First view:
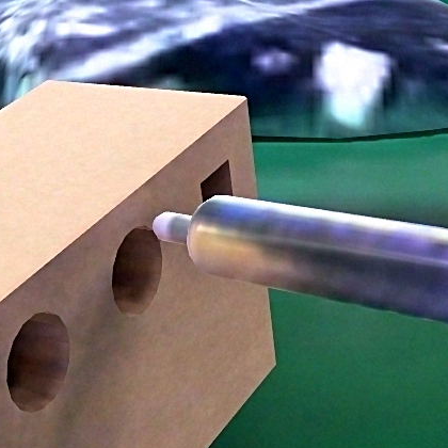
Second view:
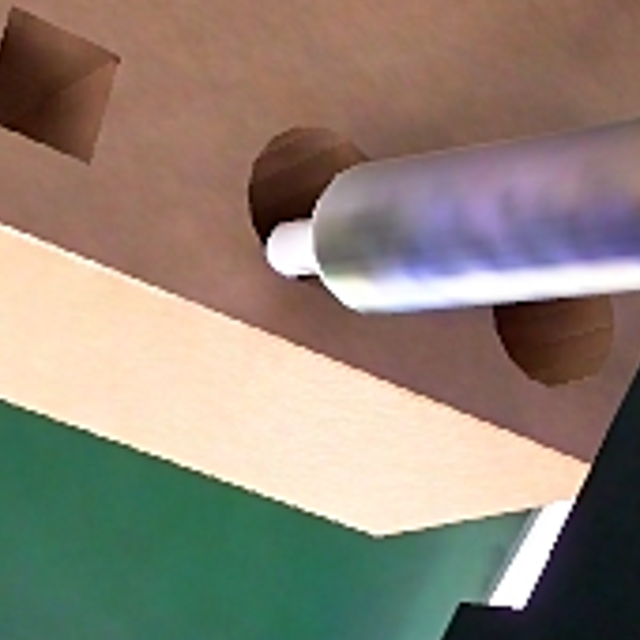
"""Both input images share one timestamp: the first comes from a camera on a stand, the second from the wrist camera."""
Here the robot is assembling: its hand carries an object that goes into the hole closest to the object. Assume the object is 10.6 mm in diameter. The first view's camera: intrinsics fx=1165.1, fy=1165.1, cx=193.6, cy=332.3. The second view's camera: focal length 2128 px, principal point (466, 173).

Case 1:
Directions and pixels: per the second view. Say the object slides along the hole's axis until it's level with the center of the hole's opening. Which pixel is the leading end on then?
(264, 256)
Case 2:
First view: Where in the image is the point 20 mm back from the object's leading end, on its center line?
(275, 245)
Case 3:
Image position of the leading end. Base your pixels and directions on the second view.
(279, 250)
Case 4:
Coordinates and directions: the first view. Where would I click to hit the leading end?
(158, 225)
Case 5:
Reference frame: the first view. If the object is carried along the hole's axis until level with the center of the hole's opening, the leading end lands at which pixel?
(145, 223)
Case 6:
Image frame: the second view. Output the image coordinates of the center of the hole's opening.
(320, 206)
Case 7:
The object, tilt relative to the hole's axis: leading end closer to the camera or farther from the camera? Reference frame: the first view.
Farther
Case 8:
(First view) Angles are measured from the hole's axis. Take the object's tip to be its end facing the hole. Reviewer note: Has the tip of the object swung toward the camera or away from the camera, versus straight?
The tip has swung 10° away from the camera.
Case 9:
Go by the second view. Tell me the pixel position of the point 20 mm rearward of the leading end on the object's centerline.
(466, 226)
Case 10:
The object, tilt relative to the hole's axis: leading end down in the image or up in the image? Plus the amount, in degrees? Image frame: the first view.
1 deg up
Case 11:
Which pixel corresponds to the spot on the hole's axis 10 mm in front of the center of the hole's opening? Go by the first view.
(200, 282)
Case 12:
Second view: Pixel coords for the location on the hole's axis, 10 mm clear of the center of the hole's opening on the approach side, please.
(393, 176)
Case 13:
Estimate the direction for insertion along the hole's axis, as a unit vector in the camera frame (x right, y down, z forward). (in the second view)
[-0.59, 0.24, 0.77]
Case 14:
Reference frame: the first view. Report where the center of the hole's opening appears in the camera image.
(137, 271)
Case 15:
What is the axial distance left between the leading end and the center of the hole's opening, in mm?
2
